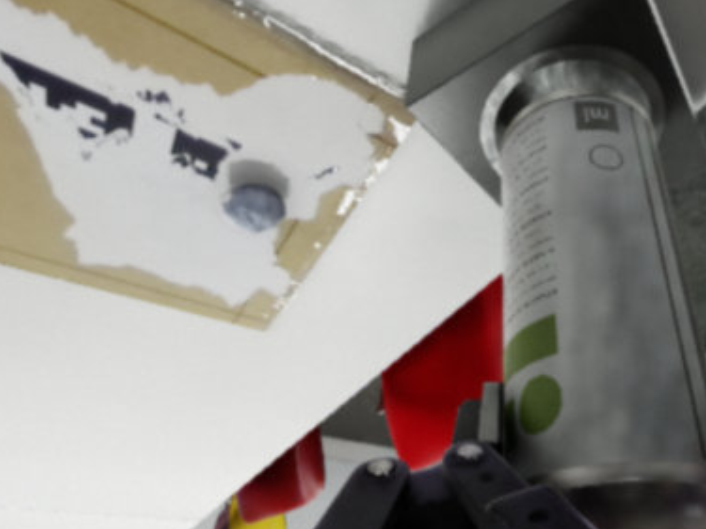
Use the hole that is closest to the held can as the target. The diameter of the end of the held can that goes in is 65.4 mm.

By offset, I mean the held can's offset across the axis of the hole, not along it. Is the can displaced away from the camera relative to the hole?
No
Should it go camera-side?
No.
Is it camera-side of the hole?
Yes.
